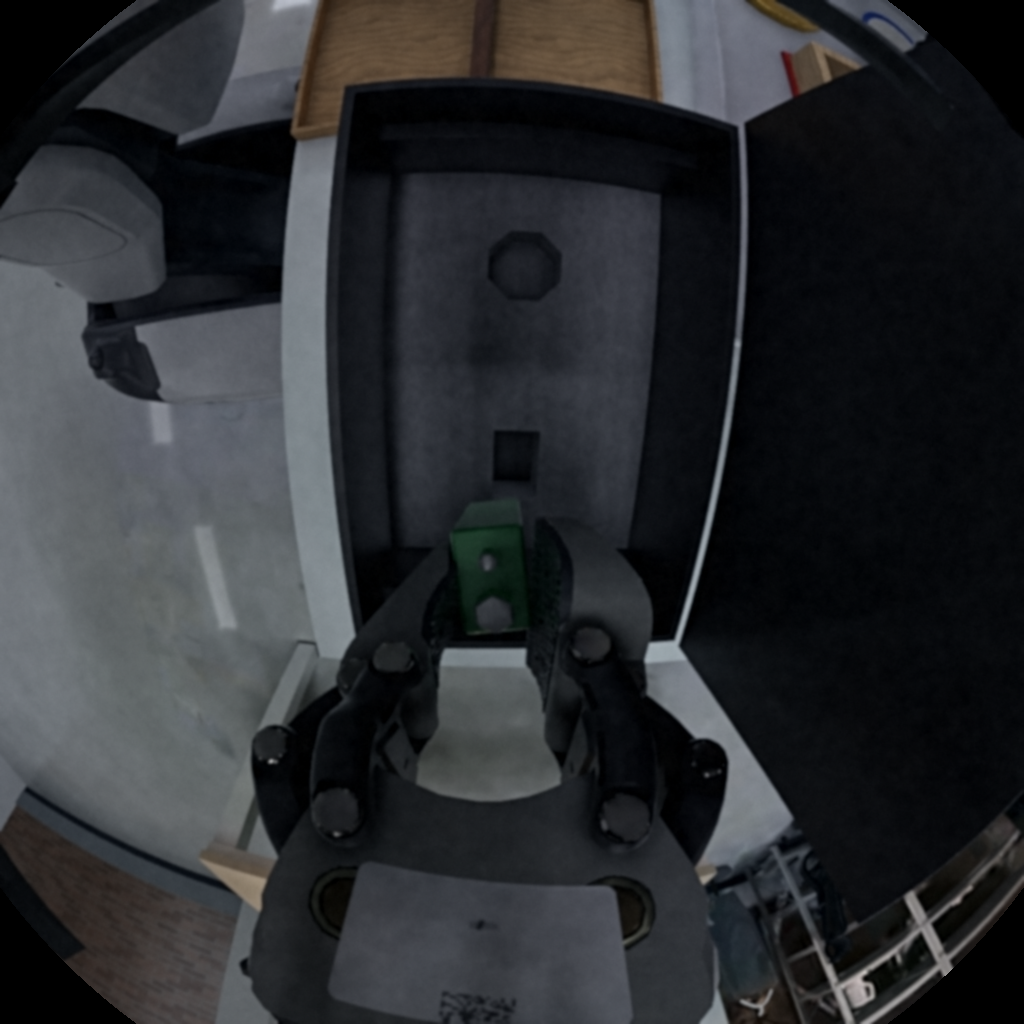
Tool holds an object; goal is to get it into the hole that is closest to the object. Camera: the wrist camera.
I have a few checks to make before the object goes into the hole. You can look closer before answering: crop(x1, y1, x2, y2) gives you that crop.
crop(300, 390, 700, 790)
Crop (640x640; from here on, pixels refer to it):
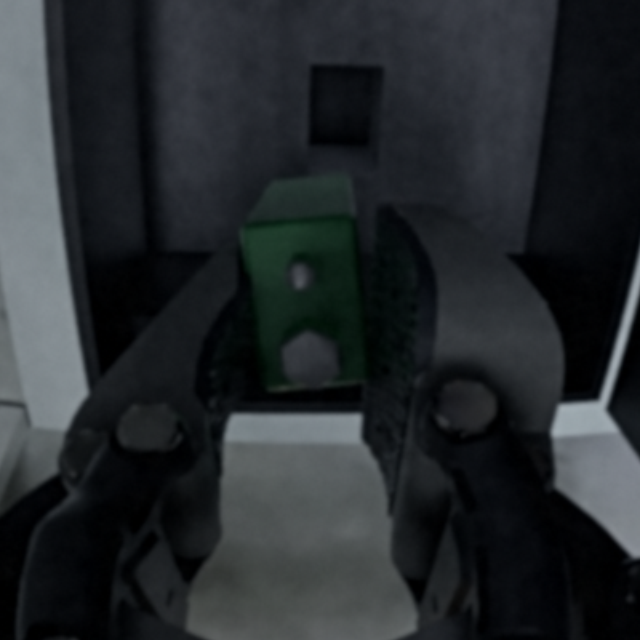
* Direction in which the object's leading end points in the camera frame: [-0.01, -0.16, 0.99]
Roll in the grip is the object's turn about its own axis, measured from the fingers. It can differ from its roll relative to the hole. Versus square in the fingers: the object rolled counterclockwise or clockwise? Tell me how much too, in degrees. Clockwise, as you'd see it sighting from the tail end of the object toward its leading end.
Counterclockwise, 7°
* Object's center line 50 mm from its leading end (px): (307, 307)
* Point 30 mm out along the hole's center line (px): (354, 153)
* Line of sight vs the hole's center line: 17°
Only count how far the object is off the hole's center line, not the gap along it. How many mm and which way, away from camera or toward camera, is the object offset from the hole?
14 mm away from the camera.
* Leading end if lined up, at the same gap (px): (360, 175)
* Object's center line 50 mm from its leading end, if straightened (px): (326, 367)
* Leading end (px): (315, 239)
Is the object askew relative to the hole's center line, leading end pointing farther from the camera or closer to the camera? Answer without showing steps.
Farther
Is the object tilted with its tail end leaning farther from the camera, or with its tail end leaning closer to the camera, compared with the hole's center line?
Closer
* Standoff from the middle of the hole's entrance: 0.045 m
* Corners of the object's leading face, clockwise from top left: (267, 180), (349, 172), (361, 296), (282, 304)
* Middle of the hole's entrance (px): (344, 119)
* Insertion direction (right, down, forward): [-0.07, -0.38, 0.92]
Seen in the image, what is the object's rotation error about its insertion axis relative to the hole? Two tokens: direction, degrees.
anticlockwise 8
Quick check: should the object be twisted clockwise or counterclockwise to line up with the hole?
clockwise
